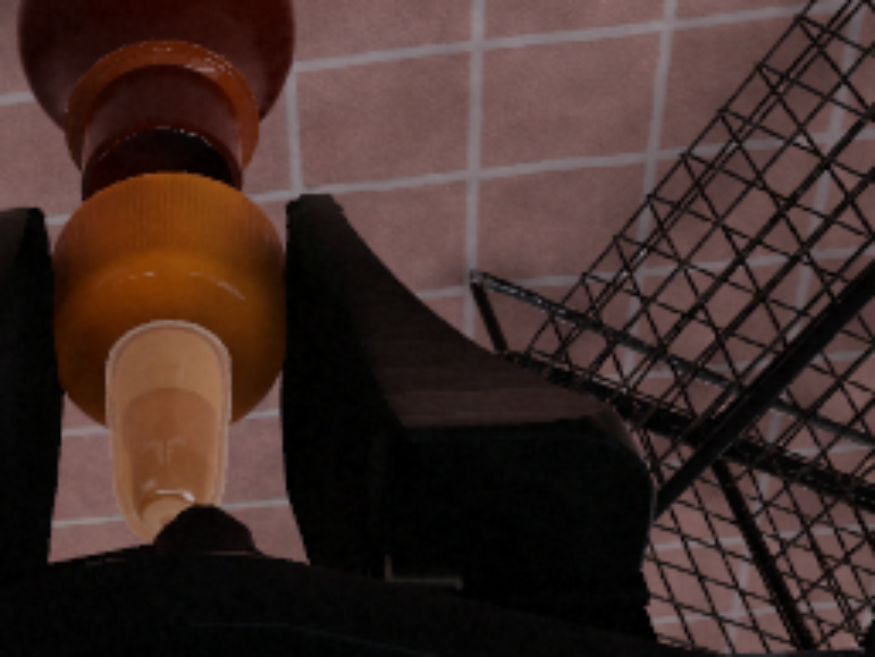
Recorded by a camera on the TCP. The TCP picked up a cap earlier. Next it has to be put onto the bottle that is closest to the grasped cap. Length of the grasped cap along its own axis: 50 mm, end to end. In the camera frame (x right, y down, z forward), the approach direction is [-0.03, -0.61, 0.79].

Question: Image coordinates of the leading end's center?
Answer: (168, 272)
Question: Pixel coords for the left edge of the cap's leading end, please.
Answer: (50, 276)
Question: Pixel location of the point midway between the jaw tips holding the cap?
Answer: (167, 274)
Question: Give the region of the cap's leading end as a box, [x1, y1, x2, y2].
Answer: [50, 169, 285, 365]
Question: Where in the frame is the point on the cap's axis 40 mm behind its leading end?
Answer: (175, 469)
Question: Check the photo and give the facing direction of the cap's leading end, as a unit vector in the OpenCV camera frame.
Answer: [-0.03, -0.57, 0.82]
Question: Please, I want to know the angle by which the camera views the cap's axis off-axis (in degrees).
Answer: 34°
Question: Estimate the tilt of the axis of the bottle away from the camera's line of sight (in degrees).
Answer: 33°
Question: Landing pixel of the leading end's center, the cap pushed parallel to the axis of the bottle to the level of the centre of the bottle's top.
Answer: (164, 175)
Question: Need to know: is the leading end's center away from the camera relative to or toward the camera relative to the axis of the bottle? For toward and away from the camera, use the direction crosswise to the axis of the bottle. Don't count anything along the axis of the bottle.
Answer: Toward
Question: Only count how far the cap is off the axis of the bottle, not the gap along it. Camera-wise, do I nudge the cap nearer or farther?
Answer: farther
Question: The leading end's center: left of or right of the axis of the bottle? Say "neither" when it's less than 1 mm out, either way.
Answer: neither
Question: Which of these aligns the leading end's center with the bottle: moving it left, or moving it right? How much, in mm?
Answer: Left, 0.4 mm
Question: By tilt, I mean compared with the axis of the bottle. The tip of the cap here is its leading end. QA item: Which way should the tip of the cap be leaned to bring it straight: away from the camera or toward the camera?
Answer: The tip should be leaned 3° toward the camera.
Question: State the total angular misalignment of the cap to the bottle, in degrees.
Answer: 3°
